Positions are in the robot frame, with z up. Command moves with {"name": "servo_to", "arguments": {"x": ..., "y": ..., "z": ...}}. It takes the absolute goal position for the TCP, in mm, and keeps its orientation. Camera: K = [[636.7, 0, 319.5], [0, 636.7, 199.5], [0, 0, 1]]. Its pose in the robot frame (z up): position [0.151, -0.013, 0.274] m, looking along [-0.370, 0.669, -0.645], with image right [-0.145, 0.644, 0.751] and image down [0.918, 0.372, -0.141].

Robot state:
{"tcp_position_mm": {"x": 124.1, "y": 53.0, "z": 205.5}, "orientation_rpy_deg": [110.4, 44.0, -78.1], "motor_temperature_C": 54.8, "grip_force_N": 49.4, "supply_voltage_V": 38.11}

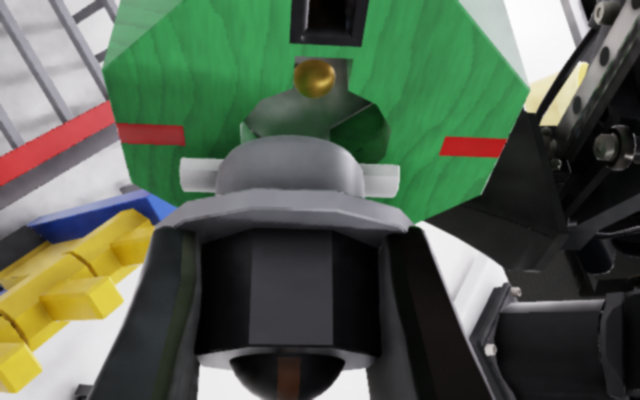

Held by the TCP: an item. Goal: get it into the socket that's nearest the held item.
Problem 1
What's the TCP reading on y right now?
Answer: 53.0 mm
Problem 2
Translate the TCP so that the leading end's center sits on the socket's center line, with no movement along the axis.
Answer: {"name": "servo_to", "arguments": {"x": 123.4, "y": 55.7, "z": 208.6}}
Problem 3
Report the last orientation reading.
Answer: [110.4, 44.0, -78.1]
